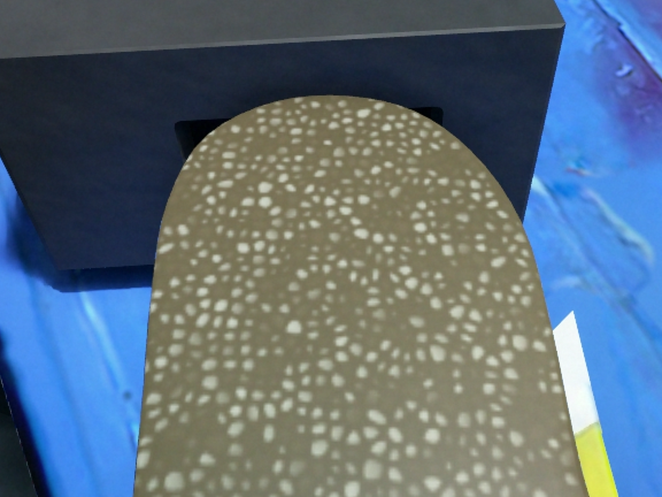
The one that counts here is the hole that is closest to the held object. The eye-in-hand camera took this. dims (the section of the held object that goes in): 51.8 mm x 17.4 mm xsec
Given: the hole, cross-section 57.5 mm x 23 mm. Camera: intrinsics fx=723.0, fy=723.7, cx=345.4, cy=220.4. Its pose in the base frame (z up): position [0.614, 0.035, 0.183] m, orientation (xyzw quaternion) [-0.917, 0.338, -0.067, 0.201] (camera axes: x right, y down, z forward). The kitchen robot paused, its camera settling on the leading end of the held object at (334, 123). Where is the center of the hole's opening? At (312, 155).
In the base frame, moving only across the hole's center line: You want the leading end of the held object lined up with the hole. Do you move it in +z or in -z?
-z
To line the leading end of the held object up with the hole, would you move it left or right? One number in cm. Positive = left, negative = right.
0.52
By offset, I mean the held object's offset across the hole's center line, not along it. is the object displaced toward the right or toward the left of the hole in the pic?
toward the right
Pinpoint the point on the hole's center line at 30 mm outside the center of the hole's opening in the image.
(315, 256)
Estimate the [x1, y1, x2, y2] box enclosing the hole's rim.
[172, 106, 443, 199]
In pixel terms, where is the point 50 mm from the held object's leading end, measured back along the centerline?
(326, 330)
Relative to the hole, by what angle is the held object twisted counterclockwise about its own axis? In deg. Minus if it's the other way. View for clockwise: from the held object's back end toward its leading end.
-1
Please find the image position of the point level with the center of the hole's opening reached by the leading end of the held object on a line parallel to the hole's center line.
(334, 120)
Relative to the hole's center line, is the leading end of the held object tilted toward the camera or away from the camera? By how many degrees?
toward, 6 degrees
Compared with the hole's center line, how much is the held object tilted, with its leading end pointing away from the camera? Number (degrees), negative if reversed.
-6
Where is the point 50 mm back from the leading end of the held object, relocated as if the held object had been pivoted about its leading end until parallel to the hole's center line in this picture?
(347, 313)
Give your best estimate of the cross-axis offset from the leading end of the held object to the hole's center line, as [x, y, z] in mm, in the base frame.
[-6.2, 0.7, -8.8]
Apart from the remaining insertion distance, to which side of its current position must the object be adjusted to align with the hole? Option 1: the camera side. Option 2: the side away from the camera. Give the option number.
2
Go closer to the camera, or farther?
Farther.
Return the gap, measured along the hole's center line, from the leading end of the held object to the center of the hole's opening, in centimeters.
0.11 cm
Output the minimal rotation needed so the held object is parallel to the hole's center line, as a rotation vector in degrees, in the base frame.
[-4, 5, 4]
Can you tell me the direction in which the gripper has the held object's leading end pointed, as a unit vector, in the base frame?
[0.64, 0.73, -0.24]
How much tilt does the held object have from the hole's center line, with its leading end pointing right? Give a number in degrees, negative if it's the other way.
4
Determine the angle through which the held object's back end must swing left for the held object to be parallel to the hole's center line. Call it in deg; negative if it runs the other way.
-4
